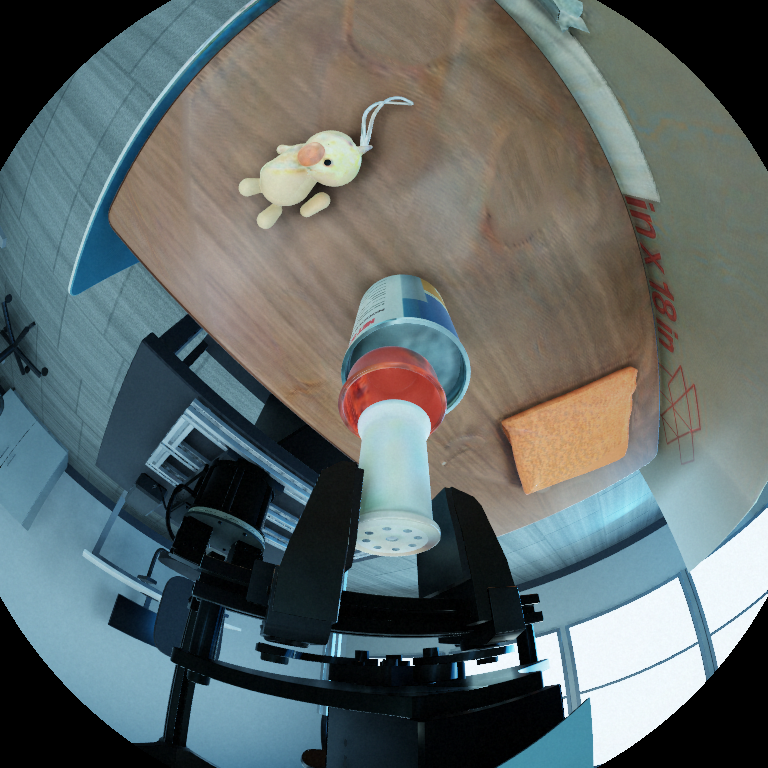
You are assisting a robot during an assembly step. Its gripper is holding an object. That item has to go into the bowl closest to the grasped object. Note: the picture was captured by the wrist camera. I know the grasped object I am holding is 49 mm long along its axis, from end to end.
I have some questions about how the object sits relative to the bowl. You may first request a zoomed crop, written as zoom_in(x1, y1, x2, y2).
zoom_in(200, 320, 510, 630)
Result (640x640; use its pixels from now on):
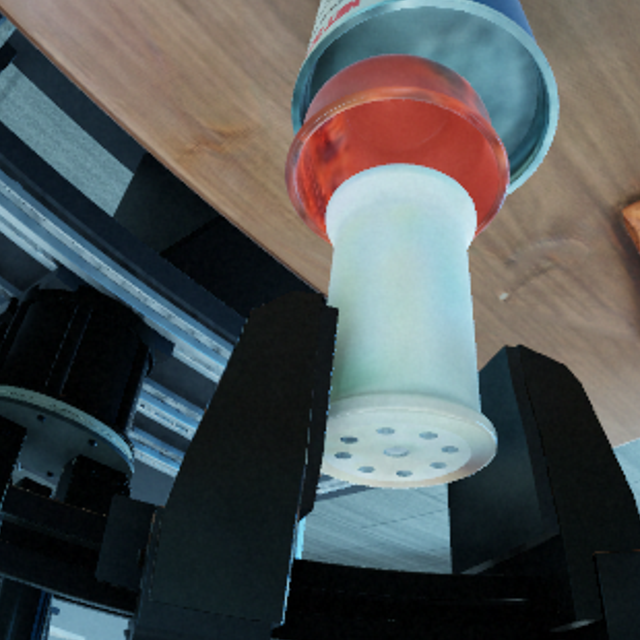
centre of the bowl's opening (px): (397, 186)
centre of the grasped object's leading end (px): (400, 220)
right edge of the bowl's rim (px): (499, 186)
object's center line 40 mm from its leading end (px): (397, 402)
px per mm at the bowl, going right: 4.8
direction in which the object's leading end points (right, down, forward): [0.04, -0.60, 0.80]
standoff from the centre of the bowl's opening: 10.0 mm
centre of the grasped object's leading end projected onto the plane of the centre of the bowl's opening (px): (400, 187)
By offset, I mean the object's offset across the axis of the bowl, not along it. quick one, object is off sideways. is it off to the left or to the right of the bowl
to the right
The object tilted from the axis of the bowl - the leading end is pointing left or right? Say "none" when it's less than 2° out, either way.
none
